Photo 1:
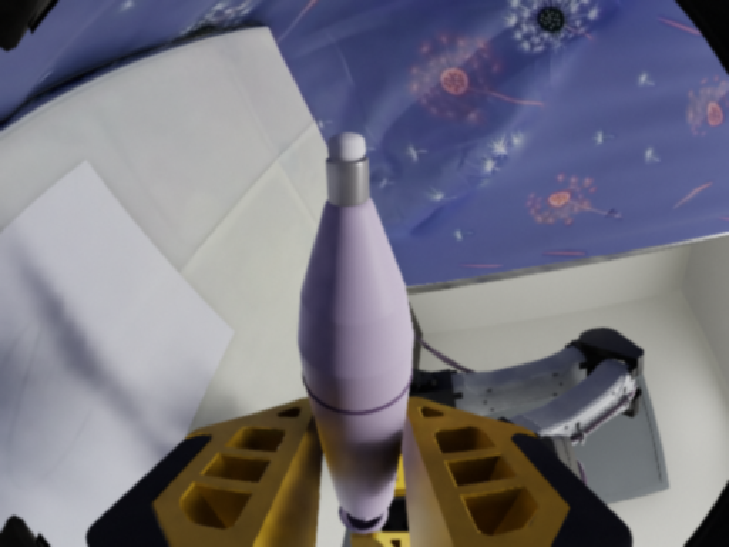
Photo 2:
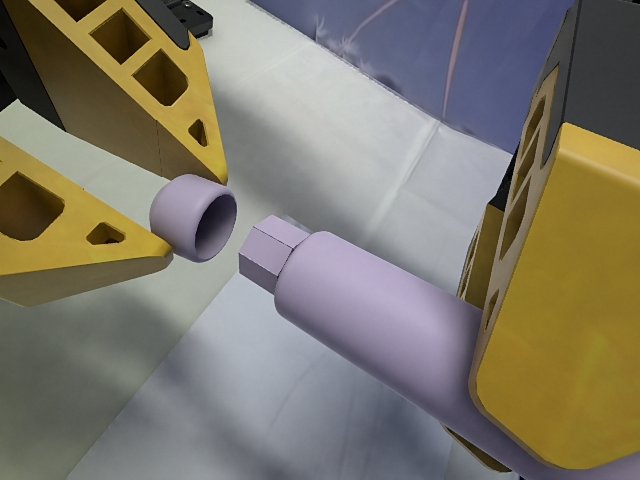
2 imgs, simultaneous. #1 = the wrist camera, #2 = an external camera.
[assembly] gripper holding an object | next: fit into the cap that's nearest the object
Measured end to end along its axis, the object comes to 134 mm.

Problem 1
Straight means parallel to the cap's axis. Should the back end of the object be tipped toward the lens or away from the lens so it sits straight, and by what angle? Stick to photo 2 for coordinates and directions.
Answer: Away from the lens, 11.4°

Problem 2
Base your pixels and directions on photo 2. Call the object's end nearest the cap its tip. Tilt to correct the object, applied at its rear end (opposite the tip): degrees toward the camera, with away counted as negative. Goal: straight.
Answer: -11.4°

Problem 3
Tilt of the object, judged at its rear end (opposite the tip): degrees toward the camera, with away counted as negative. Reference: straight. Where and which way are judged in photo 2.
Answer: 11.4°

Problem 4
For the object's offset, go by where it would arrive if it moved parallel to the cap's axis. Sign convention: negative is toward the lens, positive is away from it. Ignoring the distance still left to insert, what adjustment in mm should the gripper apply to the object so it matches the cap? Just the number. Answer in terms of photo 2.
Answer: 4.8

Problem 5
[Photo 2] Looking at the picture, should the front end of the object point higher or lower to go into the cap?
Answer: lower
